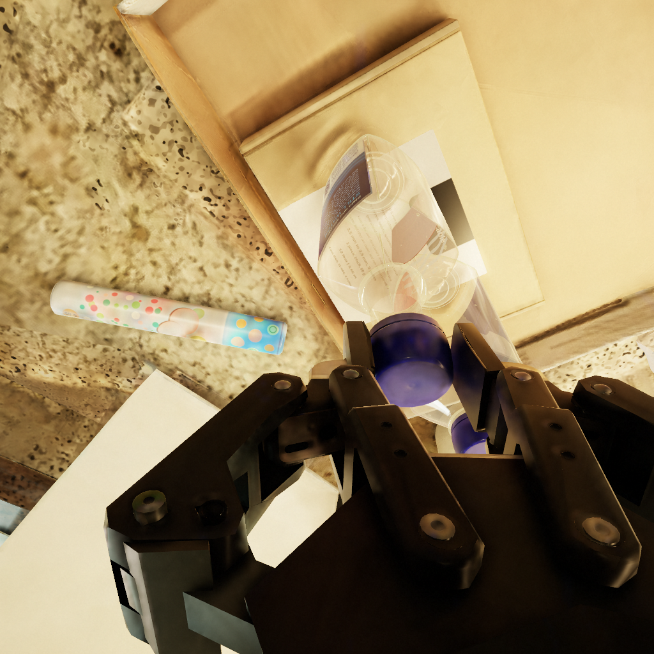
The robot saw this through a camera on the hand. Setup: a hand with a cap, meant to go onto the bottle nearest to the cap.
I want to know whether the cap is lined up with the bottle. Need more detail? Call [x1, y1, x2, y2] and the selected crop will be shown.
[330, 260, 530, 460]
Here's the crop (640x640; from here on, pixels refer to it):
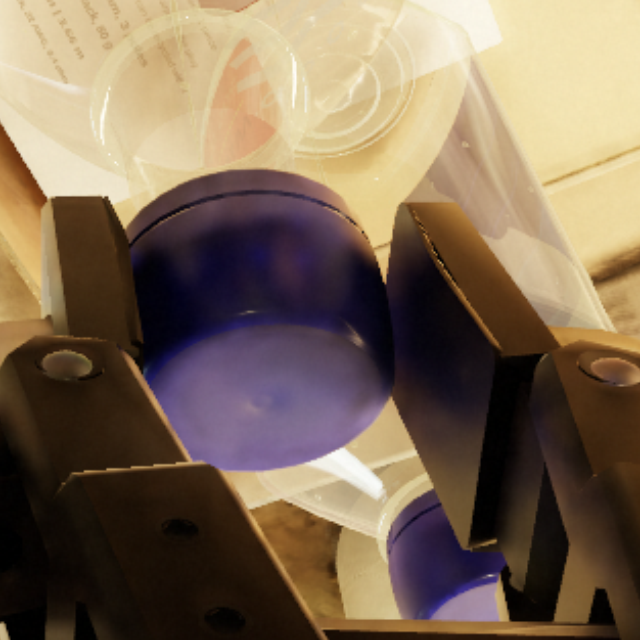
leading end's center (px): (238, 256)
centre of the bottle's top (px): (211, 180)
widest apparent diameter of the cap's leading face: 256 px
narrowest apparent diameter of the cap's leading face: 172 px
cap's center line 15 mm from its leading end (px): (254, 353)
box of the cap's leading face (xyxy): [112, 163, 366, 338]
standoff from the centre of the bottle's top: 27.1 mm
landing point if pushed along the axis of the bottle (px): (214, 133)
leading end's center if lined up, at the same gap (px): (233, 305)
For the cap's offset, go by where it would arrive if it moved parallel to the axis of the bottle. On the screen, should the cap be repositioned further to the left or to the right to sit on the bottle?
It should be repositioned further to the left.
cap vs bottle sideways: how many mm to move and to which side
1.6 mm, left
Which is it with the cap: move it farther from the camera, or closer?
Move it farther from the camera, 7.4 mm.
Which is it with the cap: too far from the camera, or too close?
Too close to the camera, 7.4 mm.
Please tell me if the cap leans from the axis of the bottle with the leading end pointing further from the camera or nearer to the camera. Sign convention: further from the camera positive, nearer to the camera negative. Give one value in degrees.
-9
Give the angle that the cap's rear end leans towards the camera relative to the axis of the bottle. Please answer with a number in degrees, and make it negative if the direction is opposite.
-9
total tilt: 9°
